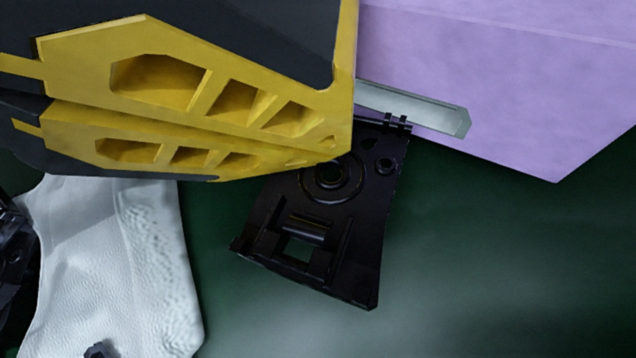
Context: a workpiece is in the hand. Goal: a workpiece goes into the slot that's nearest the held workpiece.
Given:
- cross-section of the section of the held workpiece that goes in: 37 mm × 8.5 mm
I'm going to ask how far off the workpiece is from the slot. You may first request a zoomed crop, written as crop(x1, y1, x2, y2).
crop(190, 8, 540, 358)
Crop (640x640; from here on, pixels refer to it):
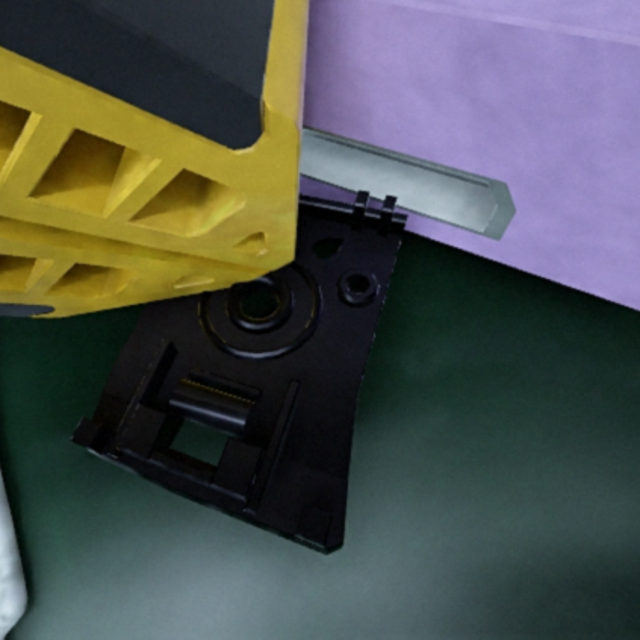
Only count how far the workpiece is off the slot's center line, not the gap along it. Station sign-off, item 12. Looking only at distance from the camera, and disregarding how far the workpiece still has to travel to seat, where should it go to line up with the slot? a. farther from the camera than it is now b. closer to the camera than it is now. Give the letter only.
b
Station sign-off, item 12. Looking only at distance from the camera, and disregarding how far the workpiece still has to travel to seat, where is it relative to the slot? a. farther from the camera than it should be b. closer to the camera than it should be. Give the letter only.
a
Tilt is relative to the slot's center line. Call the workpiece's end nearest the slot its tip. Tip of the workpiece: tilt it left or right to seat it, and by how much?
Right by 10.2°
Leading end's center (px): (300, 195)
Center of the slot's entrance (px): (374, 174)
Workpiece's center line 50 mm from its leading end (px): (185, 469)
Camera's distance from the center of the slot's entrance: 8.3 cm
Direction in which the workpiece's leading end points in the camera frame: [0.37, -0.83, 0.42]
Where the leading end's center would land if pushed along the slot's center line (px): (314, 176)
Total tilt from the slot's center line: 10.3°
